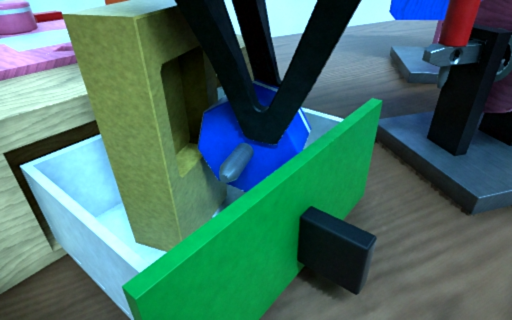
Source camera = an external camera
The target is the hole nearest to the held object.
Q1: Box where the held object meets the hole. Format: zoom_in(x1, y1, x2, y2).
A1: zoom_in(70, 0, 330, 260)
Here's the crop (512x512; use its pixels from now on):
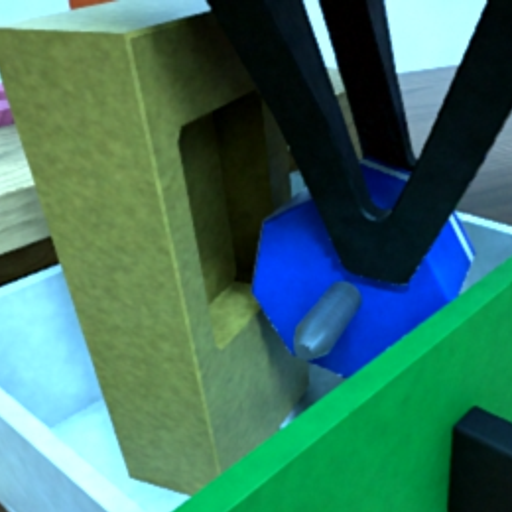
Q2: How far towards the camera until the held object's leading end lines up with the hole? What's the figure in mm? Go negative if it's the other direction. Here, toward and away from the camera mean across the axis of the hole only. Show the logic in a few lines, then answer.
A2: Leading end at (278, 237), hole at (238, 221)
Gap along the axis ≈ 3.2 mm
Pushed straight in, it lands at (266, 235)
Its miss has a component of 29.6 px farther from the camera
Scale that way ≈ 2.15 px/mm
Offset = 29.6 / 2.15 = 13.8 mm
=> 13.8
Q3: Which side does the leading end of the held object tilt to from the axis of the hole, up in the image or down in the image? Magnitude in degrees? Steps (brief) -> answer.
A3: Leading end at (278, 237)
30 mm back along its center line: (396, 284)
If it were straight, that would be at (400, 255)
The difference has a component of 30.2 px down in the image
At about 4.44 px/mm, that's 30.2 / 4.44 = 6.8 mm
Its tail end leans asin(6.8 / 30) = 13° that way, so its leading end points up in the image
=> up, 13°
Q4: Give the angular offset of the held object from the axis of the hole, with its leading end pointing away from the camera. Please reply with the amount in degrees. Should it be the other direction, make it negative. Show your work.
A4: If it were straight, the held object would be seen about 64° from end-on
It's seen about 72° from end-on
Its tail end leans 72 - 64 = 8° farther from the camera, so its leading end points closer to the camera
=> -8
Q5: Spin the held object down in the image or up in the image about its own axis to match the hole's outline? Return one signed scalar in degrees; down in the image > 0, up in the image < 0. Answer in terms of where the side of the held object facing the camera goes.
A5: 3
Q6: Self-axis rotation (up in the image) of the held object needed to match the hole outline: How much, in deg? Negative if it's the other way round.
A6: -3
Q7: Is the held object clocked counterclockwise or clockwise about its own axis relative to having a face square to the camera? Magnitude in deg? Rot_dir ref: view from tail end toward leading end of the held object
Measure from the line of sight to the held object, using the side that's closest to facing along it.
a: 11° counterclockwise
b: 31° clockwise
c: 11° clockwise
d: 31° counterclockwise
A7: d
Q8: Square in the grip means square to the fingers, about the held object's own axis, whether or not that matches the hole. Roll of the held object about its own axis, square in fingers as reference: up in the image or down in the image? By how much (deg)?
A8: up, 1°
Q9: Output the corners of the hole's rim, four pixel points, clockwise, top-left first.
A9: (175, 128), (259, 87), (281, 285), (217, 354)
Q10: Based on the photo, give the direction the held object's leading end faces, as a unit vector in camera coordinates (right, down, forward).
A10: [-0.92, -0.38, 0.14]
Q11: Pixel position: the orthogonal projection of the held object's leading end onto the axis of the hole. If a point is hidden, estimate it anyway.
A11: (251, 223)
